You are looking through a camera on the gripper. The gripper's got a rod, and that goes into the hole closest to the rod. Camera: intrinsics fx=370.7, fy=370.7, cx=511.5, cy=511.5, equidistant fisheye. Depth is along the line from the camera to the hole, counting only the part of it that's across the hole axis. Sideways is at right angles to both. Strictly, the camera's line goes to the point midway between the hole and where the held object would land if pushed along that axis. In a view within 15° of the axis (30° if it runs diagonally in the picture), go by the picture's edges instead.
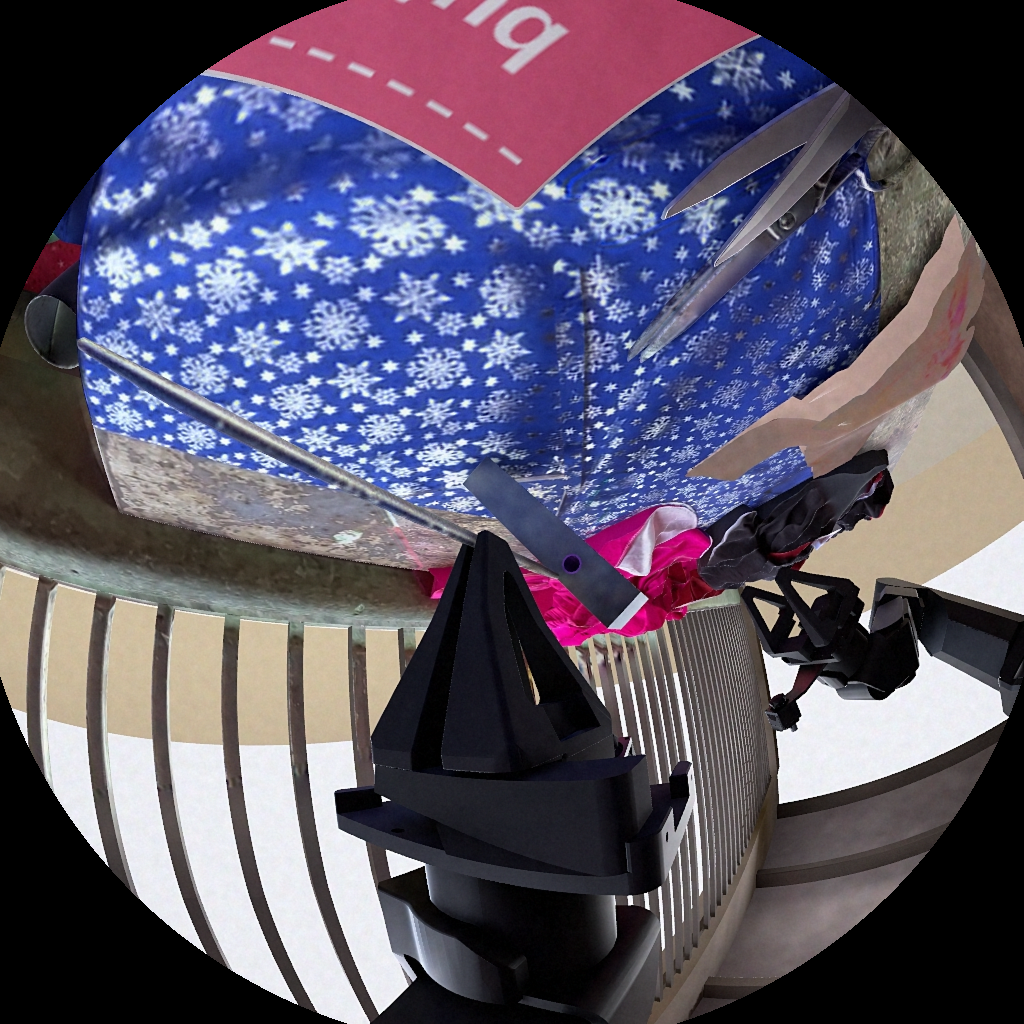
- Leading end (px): (557, 576)
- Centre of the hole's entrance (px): (571, 563)
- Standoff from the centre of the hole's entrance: 0 mm
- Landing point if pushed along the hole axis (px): (557, 576)
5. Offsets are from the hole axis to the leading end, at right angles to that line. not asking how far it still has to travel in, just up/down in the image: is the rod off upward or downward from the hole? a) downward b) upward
a
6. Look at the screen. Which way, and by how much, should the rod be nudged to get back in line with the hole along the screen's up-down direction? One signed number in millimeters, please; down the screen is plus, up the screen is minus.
-9 mm
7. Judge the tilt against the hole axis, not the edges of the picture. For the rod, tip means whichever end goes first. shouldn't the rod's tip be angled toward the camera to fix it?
no
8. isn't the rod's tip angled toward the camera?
yes
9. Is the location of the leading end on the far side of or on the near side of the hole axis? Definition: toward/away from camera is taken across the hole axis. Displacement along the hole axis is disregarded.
Far side
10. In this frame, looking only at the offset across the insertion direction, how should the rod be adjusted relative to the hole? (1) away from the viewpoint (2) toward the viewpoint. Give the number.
2
